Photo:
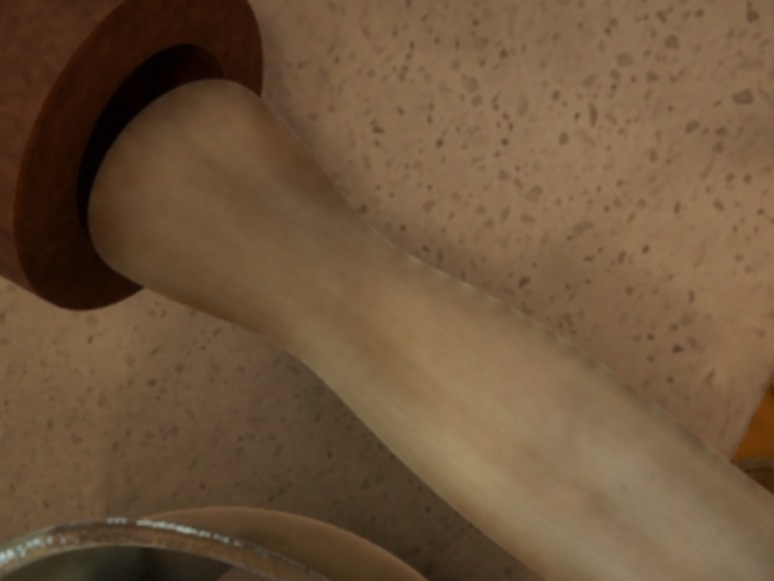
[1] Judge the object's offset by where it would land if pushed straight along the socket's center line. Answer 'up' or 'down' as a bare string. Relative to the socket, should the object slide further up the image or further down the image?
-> up
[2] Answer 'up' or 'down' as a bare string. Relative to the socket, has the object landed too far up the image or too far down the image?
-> down
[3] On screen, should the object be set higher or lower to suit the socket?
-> higher
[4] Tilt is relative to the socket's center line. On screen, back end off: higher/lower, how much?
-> Lower, 8°
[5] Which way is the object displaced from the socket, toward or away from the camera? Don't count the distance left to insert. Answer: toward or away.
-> toward
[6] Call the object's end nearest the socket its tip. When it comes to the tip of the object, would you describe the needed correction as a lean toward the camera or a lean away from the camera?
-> Toward
